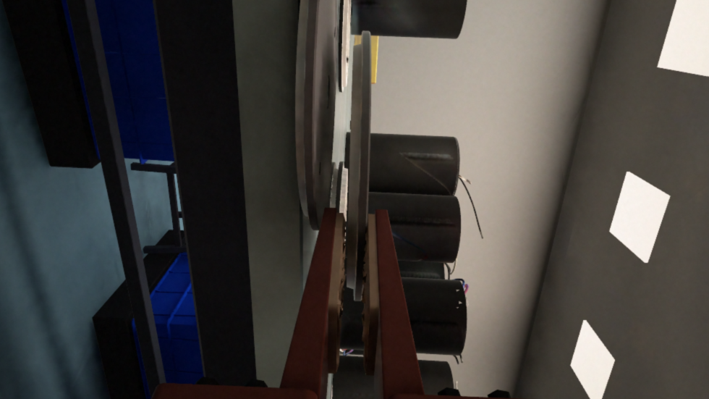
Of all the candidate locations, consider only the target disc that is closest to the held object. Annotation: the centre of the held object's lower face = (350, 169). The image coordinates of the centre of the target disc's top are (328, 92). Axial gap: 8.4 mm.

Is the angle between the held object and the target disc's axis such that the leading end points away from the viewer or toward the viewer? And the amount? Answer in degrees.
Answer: 0 degrees

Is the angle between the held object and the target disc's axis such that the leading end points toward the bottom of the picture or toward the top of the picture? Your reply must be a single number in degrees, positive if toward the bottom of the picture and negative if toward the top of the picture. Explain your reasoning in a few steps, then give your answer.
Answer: Leading end at (350, 169)
10 mm back along its center line: (377, 169)
If it were straight, that would be at (377, 170)
The difference has a component of 0.5 px toward the top of the picture
At about 2.75 px/mm, that's 0.5 / 2.75 = 0.2 mm
Its back end leans asin(0.2 / 10) = 1° that way, so its leading end points toward the bottom of the picture
Answer: 1
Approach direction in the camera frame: [-1.00, -0.05, 0.03]
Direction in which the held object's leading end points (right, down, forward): [-1.00, -0.03, 0.02]
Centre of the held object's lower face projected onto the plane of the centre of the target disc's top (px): (327, 167)
